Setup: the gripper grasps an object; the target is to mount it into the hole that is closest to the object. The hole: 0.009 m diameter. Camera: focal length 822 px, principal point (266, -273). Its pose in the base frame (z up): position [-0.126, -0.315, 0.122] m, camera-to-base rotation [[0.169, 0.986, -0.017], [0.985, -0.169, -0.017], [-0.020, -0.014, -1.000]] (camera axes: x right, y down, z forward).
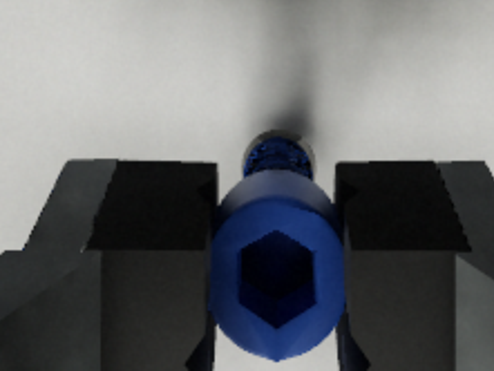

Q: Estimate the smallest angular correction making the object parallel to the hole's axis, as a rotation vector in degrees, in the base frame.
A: [2, 11, 0]

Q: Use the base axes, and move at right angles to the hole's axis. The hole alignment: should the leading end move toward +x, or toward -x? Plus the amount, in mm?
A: 0.5 mm +x

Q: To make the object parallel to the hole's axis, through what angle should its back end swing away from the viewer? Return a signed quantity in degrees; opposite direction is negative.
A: 11

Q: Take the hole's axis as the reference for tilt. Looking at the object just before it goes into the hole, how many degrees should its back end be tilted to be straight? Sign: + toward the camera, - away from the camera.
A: -11°

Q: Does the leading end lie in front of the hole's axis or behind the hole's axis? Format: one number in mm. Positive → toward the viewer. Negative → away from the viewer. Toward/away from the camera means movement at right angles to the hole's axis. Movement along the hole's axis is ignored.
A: 0.4

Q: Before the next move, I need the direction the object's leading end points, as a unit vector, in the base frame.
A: [0.19, -0.03, -0.98]
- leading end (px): (278, 172)
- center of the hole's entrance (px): (279, 167)
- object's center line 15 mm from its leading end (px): (277, 219)
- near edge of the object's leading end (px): (278, 135)
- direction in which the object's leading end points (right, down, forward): [0.02, 0.21, 0.98]
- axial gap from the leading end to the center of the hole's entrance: 2.1 mm
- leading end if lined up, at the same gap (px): (279, 176)
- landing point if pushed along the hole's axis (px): (278, 163)
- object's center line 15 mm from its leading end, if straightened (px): (277, 250)
